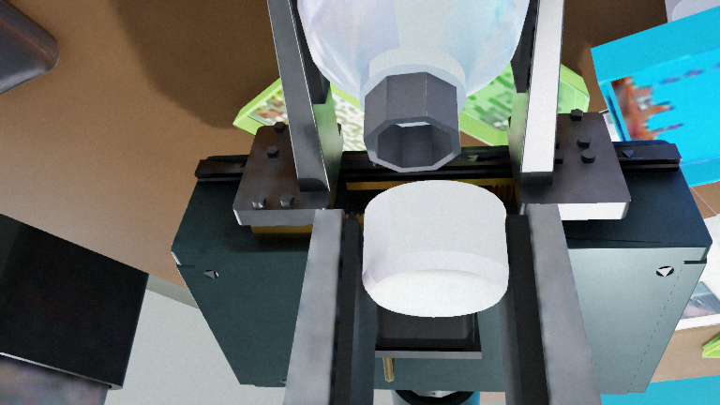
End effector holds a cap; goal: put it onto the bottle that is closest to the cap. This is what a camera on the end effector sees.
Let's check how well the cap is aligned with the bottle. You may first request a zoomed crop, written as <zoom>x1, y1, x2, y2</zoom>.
<zoom>280, 70, 550, 340</zoom>
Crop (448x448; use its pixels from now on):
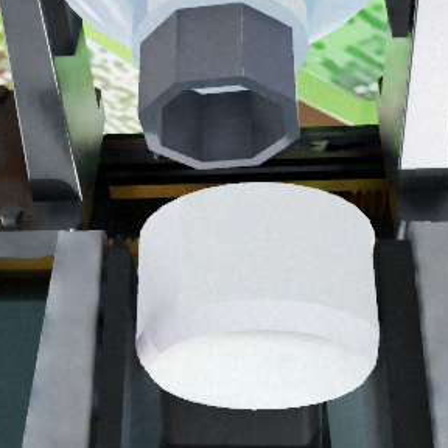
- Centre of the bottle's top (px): [219, 126]
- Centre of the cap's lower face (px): [255, 244]
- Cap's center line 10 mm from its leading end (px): [257, 342]
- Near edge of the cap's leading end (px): [256, 182]
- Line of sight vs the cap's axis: 61 degrees
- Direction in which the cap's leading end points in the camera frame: [0.04, -0.87, 0.50]
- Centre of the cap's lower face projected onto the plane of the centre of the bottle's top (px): [252, 120]
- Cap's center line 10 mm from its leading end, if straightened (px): [257, 342]
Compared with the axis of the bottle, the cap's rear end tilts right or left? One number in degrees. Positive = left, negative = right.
0
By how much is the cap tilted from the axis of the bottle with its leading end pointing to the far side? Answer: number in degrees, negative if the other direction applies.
1
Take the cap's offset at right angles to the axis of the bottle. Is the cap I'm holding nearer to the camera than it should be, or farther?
It's nearer than it should be.
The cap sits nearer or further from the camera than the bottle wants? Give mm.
Nearer, 0.9 mm.
